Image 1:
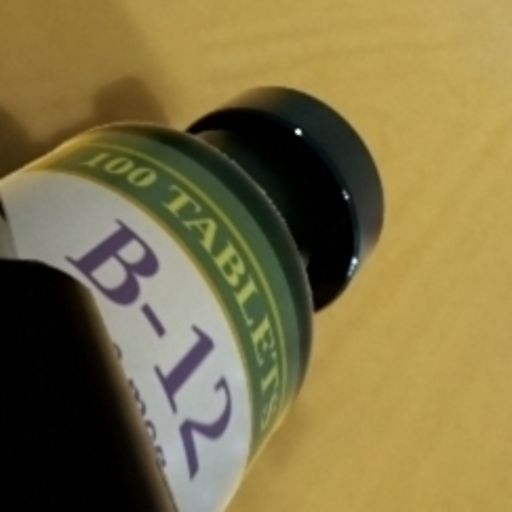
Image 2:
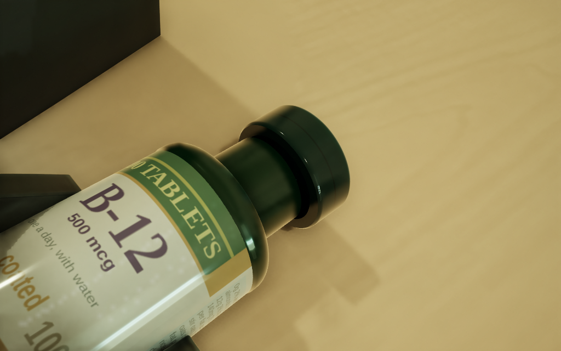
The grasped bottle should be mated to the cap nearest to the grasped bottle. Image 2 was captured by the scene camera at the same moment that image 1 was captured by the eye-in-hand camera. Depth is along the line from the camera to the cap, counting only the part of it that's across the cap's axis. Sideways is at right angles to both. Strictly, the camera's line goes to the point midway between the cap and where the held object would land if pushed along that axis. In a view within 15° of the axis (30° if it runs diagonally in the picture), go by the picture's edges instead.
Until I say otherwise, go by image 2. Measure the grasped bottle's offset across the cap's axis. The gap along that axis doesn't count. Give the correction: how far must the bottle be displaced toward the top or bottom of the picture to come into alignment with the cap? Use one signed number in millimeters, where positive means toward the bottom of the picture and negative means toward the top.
+1.0 mm
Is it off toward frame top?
Yes
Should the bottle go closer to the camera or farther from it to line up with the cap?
Closer
